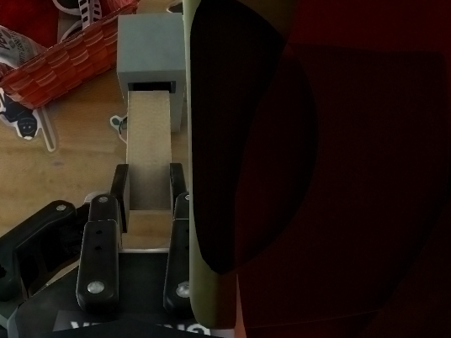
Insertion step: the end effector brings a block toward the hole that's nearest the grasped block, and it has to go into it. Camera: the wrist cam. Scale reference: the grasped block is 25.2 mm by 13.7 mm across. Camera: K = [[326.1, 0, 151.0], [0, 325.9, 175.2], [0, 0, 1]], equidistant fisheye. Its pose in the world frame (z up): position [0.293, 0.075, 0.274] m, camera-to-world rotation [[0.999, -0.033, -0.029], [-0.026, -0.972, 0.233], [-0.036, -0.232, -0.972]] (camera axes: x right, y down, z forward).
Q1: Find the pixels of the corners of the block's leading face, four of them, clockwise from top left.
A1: [128, 90], [169, 90], [168, 101], [129, 101]
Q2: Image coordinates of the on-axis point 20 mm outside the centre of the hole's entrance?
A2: [153, 115]
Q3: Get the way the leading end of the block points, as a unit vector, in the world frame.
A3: [0.02, 1.00, -0.07]
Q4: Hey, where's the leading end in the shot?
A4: [148, 96]
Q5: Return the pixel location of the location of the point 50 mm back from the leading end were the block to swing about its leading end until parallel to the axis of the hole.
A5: [150, 172]
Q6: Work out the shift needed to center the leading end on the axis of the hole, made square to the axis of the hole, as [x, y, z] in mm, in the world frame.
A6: [2.2, 0.0, -6.2]
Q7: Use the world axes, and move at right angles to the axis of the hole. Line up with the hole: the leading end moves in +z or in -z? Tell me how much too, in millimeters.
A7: -z, 6 mm
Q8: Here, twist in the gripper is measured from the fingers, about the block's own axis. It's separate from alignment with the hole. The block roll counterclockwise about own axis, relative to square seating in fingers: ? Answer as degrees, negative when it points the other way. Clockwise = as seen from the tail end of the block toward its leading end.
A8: -1
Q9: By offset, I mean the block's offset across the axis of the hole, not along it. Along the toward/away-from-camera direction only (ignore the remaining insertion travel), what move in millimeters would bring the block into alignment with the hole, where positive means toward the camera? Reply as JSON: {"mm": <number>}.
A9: {"mm": -6}
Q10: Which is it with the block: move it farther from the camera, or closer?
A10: Move it farther from the camera, 6 mm.
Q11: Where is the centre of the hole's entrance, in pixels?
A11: [152, 88]
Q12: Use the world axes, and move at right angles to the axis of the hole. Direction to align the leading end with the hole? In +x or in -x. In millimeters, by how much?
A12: +x, 2 mm
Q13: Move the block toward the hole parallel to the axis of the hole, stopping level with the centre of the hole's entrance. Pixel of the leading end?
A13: [148, 83]
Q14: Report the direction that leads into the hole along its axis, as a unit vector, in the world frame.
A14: [0.00, 1.00, 0.00]
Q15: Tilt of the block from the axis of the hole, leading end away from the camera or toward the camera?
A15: away
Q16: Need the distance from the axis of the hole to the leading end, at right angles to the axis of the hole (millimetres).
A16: 7 mm
